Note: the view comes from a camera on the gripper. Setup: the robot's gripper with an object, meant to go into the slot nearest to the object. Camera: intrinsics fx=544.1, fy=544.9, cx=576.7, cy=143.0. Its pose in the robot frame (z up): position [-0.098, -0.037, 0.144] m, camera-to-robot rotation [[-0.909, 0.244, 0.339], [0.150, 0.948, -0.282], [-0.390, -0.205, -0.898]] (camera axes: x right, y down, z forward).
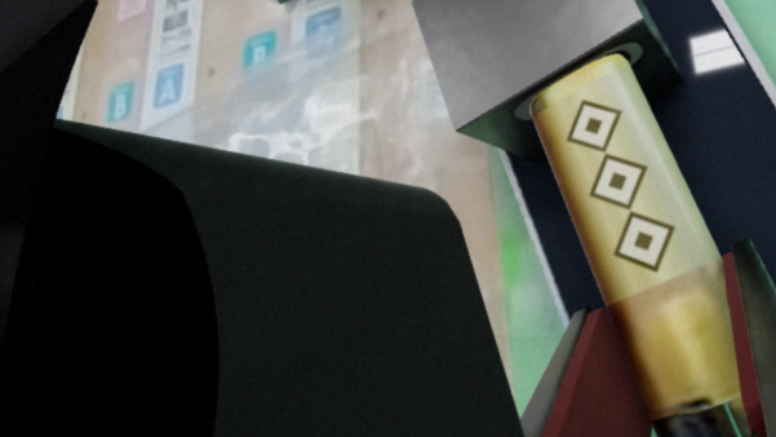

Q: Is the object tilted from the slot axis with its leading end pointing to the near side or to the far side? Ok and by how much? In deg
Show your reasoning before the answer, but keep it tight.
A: If it were straight, the object would be seen about 63° from end-on
It's seen about 65° from end-on
Its rear end leans 65 - 63 = 2° to the far side, so its leading end points to the near side
So: 2° to the near side
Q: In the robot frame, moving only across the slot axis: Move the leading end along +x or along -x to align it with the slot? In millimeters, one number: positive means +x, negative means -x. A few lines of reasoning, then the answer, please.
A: Move right ≈ 0.3 mm, along [-0.94, -0.24, -0.23]
Move to the far side ≈ 5.7 mm, along [0.22, 0.06, -0.97]
x: 0.3 × -0.94 + 5.7 × 0.22 = 1.0 mm
So: 1.0
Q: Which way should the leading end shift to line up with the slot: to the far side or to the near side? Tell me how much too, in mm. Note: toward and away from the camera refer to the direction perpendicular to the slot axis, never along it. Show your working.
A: Leading end at (574, 79), slot at (577, 83)
Gap along the axis ≈ 1.7 mm
Pushed straight in, it lands at (572, 73)
Its miss has a component of 11.7 px to the near side
Scale that way ≈ 2.06 px/mm
Offset = 11.7 / 2.06 = 5.7 mm
So: 5.7 mm to the far side
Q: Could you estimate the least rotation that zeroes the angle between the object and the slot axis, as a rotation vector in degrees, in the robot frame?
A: [2, 1, 1]
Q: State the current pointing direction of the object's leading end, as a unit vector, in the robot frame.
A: [0.23, -0.97, 0.04]
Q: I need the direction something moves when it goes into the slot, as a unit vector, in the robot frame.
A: [0.24, -0.97, 0.00]
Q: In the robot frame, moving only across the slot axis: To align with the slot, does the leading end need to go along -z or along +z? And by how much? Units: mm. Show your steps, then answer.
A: Move right ≈ 0.3 mm, along [-0.94, -0.24, -0.23]
Move to the far side ≈ 5.7 mm, along [0.22, 0.06, -0.97]
z: 0.3 × -0.23 + 5.7 × -0.97 = -5.6 mm
So: 5.6 mm -z
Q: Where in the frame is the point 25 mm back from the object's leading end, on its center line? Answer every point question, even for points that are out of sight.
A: (619, 183)
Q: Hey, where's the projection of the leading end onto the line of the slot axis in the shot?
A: (580, 89)
